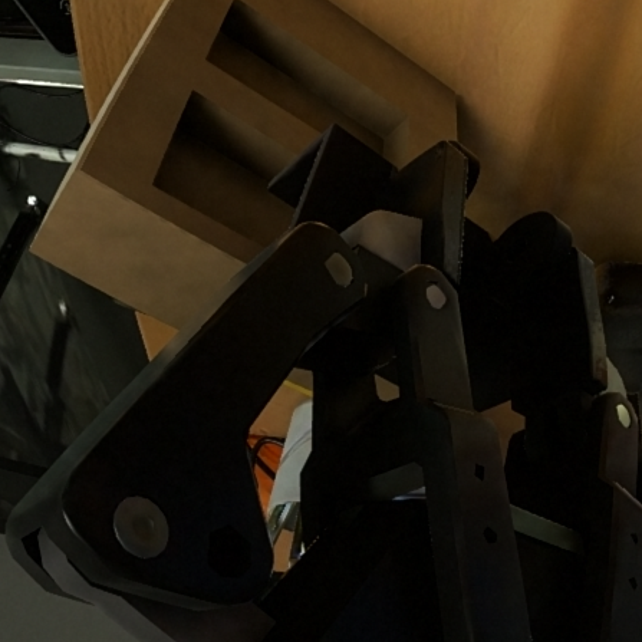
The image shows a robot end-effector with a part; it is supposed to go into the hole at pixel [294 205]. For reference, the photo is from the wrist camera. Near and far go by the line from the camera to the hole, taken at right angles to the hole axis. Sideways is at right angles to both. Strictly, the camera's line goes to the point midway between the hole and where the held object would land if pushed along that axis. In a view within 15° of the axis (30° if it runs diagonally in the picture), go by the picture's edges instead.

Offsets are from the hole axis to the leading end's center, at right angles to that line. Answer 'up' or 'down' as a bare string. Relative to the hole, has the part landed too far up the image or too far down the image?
down
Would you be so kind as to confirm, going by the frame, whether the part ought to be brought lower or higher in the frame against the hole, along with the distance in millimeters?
Higher, 33.6 mm
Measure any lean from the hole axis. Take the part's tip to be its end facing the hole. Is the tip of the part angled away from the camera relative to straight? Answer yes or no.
yes
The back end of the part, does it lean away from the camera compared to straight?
No
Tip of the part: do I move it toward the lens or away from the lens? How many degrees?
Toward the lens, 7°
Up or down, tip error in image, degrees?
Up 3°
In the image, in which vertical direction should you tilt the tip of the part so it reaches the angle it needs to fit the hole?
Down
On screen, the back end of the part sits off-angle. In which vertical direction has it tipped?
Down
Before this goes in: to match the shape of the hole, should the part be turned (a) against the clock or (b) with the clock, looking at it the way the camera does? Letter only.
a
